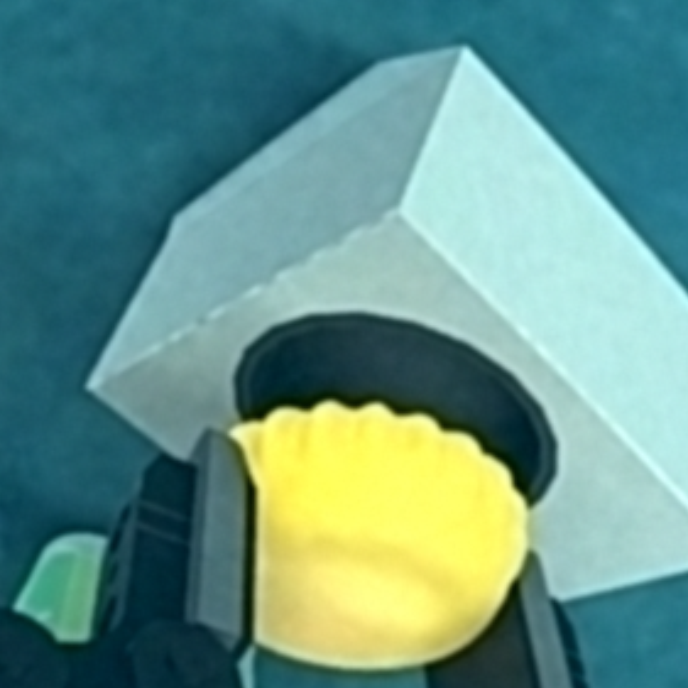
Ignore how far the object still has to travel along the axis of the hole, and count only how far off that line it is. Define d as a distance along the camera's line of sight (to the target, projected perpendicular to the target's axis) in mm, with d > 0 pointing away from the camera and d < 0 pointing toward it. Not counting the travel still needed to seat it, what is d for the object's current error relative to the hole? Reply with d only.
-11
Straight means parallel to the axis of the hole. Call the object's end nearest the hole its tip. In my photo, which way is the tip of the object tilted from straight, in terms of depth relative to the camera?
Away from the camera
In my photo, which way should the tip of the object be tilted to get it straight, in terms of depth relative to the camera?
Toward the camera
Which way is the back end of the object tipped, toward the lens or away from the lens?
Toward the lens
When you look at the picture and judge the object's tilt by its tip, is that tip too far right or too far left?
The tip is too far left.
